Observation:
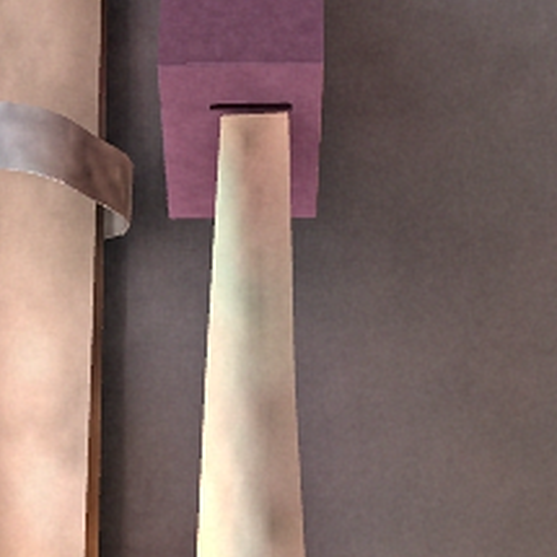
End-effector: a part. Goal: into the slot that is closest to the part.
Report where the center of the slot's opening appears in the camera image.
(251, 106)
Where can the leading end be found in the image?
(254, 114)
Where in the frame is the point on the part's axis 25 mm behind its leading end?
(253, 233)
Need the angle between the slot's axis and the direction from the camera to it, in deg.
46
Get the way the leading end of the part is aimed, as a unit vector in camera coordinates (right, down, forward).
[0.03, -0.93, 0.35]
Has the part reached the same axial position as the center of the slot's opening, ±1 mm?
Yes
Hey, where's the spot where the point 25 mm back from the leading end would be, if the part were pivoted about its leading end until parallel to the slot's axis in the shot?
(253, 225)
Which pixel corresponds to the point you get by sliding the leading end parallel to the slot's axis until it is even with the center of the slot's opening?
(254, 112)
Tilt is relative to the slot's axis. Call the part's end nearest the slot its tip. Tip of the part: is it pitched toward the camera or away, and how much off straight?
Toward, 5°
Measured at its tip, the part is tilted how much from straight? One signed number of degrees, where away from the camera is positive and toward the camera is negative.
-5°
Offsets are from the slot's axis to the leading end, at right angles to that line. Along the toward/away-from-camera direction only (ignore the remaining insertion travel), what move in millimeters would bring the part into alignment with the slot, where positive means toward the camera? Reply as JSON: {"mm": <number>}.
{"mm": 1.5}
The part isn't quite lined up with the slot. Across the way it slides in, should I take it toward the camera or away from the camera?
toward
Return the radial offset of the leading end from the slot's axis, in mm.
1.7
